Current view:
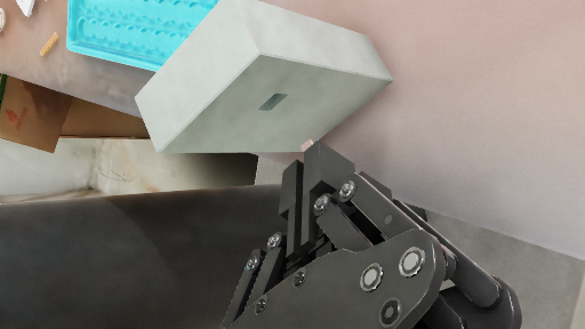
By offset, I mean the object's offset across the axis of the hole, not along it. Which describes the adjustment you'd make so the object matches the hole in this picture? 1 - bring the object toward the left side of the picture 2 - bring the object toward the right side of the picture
1
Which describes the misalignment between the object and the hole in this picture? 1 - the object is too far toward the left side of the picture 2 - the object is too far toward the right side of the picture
2
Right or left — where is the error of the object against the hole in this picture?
Right
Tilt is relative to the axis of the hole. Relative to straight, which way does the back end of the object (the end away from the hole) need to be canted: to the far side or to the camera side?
Camera side
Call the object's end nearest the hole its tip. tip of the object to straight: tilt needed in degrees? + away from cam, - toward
+8.5°
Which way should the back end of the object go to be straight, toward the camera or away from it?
Toward the camera, by 8.5°.
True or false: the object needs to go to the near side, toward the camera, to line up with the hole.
True
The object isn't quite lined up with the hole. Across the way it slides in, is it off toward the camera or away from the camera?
away
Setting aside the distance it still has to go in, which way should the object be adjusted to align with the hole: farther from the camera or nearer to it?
Nearer
